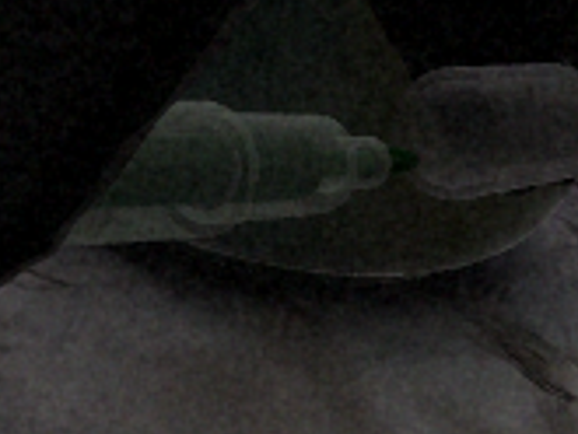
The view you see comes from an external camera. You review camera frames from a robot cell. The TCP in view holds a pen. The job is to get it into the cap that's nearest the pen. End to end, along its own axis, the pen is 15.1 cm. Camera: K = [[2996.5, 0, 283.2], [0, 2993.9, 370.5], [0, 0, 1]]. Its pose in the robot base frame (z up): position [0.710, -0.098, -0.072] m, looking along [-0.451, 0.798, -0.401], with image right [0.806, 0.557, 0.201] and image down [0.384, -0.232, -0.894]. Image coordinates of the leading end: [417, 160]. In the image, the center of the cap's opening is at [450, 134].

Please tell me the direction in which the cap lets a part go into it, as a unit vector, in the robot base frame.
[0.00, 0.99, -0.11]
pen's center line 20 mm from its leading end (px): [264, 166]
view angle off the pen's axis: 34°
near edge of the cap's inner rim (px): [497, 127]
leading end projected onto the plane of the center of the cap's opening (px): [436, 157]
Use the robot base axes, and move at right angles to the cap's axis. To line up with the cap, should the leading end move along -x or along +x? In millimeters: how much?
1 mm +x
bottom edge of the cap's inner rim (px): [457, 187]
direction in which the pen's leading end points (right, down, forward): [0.60, -0.08, 0.80]
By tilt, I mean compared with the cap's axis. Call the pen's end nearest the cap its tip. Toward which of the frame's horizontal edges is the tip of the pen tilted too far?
Toward the bottom edge
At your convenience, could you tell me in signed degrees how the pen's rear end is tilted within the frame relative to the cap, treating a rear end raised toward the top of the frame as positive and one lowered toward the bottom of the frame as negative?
+3°
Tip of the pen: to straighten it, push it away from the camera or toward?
Away
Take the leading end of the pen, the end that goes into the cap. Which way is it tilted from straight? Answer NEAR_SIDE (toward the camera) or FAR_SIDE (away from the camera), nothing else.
NEAR_SIDE
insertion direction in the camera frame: [0.53, -0.13, 0.84]
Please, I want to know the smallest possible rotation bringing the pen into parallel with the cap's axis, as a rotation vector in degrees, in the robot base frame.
[1, 1, 5]
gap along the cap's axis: 3 mm
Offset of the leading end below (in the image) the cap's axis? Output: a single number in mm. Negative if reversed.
2
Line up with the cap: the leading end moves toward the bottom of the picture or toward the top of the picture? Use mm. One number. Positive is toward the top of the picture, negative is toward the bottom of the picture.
2
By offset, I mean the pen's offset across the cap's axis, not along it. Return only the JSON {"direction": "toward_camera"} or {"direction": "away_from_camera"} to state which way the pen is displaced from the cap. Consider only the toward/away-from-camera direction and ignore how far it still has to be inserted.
{"direction": "away_from_camera"}
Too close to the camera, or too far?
Too far.
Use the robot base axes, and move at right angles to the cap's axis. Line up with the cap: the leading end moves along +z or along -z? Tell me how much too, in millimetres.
2 mm +z
